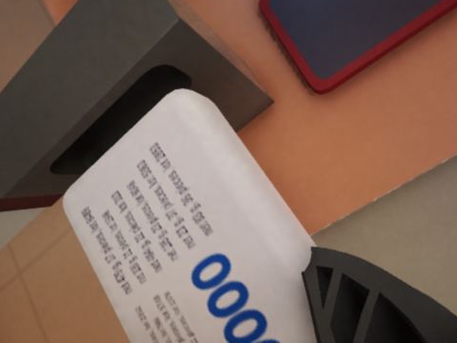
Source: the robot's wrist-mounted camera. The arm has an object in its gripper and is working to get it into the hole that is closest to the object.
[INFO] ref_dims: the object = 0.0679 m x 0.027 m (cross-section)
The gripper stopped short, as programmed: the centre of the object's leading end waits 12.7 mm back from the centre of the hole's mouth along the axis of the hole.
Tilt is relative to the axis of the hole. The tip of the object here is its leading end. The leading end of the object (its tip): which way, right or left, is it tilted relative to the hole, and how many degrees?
Left, 2°
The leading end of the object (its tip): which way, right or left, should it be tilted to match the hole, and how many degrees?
Right, 2°
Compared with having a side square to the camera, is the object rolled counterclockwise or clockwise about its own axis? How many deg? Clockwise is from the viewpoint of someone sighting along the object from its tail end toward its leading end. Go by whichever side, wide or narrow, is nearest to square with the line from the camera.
31° counterclockwise
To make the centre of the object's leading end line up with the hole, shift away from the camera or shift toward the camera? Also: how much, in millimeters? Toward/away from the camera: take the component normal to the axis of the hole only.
7.9 mm away
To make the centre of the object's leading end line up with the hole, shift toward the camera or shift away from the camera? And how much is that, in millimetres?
7.9 mm away
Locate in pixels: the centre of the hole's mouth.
[121, 126]
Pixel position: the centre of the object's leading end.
[131, 143]
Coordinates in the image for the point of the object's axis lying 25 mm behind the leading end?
[164, 198]
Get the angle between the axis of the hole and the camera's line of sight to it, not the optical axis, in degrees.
60
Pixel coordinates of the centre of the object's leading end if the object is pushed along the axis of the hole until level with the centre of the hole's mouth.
[116, 117]
